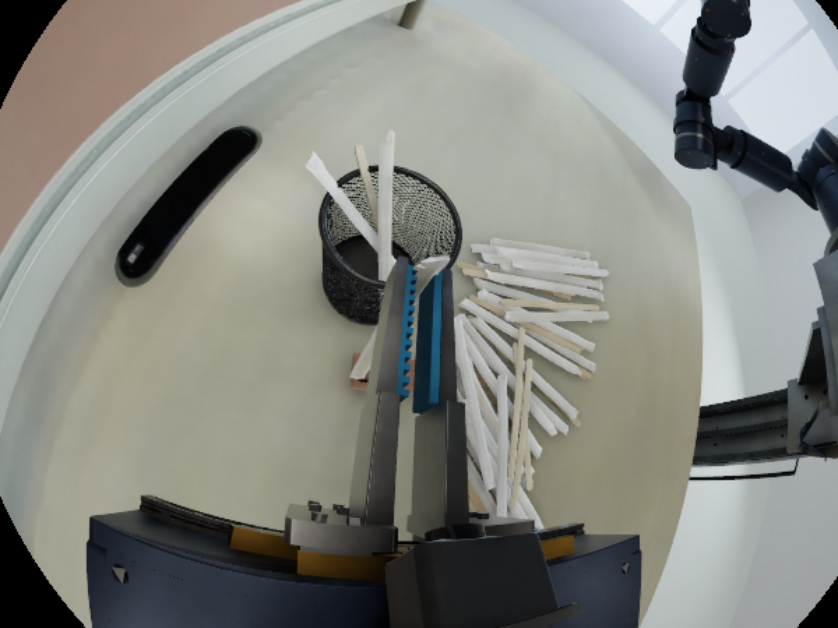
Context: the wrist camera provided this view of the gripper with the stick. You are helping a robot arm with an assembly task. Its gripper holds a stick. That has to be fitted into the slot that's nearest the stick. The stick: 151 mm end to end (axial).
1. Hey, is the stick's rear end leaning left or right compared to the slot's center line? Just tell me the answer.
Right

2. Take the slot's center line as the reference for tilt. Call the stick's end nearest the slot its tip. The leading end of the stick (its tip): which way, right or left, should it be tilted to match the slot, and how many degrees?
Right, 4°

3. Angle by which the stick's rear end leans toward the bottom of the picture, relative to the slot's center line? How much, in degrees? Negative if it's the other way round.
-9

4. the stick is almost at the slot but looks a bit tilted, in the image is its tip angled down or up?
its tip is angled down.
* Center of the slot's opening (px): (364, 379)
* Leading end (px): (356, 377)
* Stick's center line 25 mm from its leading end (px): (362, 367)
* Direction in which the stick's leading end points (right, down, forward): [-0.39, 0.46, 0.80]
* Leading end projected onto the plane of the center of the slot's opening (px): (355, 378)
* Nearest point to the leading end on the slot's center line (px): (366, 378)
